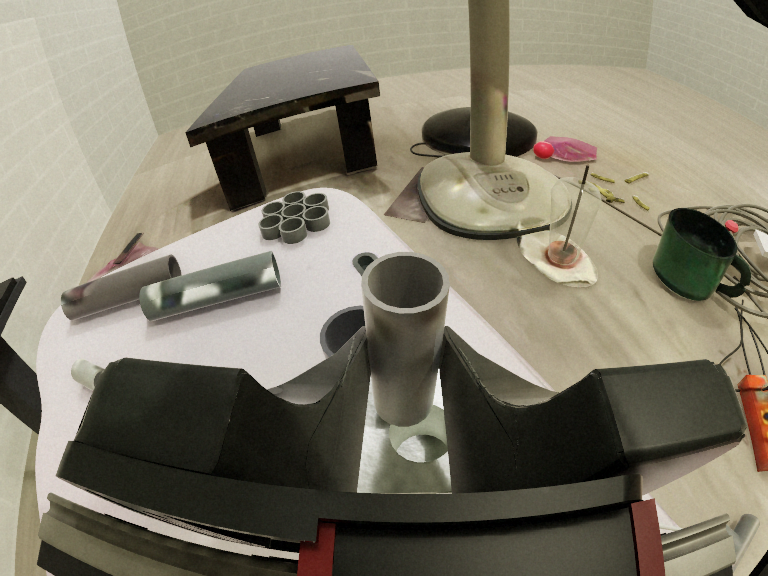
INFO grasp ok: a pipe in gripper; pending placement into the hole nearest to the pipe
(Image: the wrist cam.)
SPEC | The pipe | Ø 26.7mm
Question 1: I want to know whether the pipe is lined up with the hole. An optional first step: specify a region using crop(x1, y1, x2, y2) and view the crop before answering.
crop(220, 220, 500, 500)
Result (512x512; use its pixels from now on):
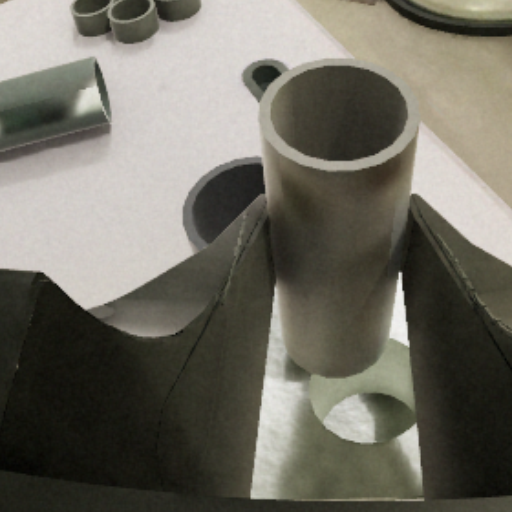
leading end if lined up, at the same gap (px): (369,379)
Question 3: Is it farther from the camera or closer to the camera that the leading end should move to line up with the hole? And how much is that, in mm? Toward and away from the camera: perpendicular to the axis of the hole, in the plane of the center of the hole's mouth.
closer, 14.6 mm
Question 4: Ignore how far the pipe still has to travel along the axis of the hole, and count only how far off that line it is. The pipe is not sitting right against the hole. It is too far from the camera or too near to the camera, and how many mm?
Too far from the camera, by 14.6 mm.
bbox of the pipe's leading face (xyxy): [282, 284, 389, 378]
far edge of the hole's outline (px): (365,334)
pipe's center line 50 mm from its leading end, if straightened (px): (321,203)
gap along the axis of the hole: 4.3 mm
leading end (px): (335,329)
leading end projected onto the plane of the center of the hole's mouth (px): (336,337)
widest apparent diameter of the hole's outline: 122 px
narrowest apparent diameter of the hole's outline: 108 px
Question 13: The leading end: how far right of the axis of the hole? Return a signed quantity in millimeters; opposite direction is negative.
-7.3
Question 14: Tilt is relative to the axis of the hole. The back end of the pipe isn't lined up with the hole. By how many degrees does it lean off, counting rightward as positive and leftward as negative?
+3°
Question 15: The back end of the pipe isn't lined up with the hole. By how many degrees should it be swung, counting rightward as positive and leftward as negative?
-3°
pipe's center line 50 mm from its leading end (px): (337,206)
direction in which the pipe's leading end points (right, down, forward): [0.03, 0.70, 0.71]
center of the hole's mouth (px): (369,387)
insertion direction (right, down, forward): [0.09, 0.71, 0.69]
